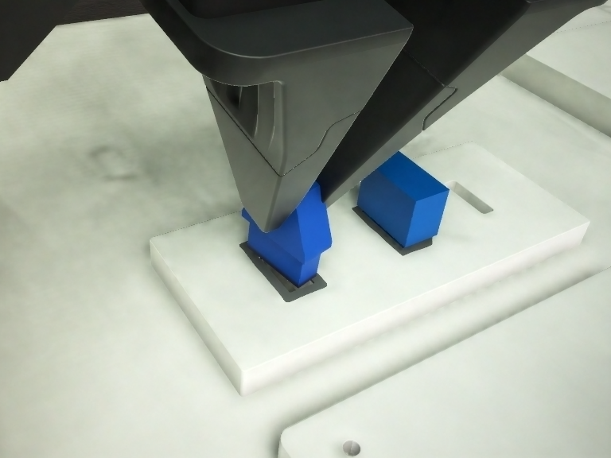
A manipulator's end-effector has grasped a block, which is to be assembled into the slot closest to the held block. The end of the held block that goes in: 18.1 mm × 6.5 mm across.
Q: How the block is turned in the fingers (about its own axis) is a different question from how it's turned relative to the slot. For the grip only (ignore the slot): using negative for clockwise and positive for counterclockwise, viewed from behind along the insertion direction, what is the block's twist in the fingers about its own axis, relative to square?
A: 11.5°

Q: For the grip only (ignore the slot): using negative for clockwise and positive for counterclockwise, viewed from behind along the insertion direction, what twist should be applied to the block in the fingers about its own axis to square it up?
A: -11.5°

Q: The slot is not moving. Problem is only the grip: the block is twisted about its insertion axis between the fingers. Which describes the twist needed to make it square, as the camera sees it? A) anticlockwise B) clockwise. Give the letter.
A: B

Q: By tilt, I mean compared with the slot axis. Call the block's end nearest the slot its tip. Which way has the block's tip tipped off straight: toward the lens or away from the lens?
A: Away from the lens, by 4.0°.

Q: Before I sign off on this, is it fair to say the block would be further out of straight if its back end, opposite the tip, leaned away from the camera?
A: No

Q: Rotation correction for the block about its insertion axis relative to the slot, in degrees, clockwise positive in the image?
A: +13.5

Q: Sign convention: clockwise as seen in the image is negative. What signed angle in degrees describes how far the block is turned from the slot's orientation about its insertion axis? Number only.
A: 13.5

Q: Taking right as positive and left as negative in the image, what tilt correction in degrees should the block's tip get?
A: 2.1°

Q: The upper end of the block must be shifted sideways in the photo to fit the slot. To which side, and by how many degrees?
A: Left, 2.1°
